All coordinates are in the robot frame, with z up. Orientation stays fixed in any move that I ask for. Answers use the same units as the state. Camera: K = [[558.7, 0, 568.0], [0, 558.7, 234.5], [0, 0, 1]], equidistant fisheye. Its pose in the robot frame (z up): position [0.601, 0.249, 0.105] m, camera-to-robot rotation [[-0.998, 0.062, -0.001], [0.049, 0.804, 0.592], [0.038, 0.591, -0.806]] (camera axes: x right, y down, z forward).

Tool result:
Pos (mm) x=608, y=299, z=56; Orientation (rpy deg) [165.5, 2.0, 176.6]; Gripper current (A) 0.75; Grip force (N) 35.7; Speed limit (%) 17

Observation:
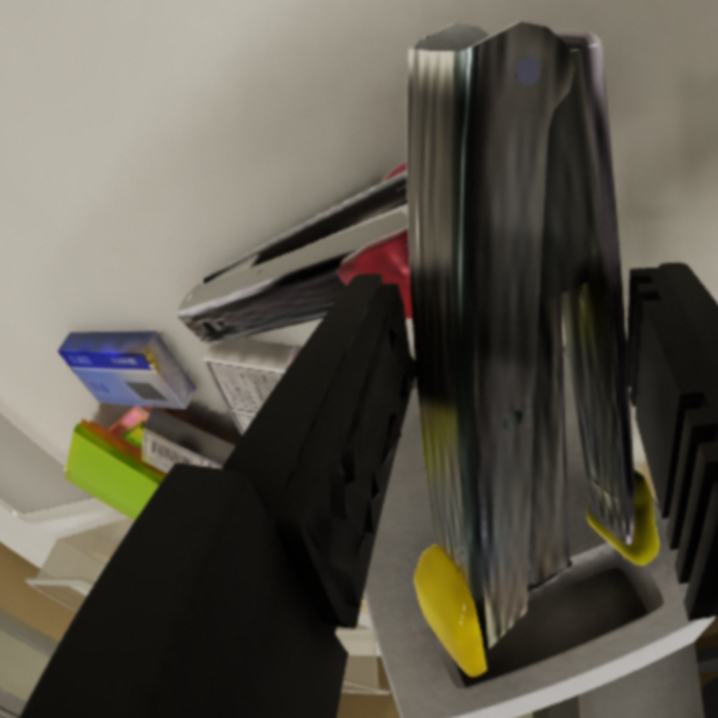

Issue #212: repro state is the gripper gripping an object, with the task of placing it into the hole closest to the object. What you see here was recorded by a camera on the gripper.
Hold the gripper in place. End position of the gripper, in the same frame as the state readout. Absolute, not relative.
x=608, y=299, z=56
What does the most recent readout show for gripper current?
0.75 A
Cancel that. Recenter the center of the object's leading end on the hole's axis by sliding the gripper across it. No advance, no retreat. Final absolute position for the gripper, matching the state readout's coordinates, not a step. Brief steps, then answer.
Now at x=608, y=299, z=56
Move by x=0, y=0, z=2
x: 608 + 0 = 608
y: 299 + 0 = 299
z: 56 + 2 = 58
Answer: x=608, y=299, z=58
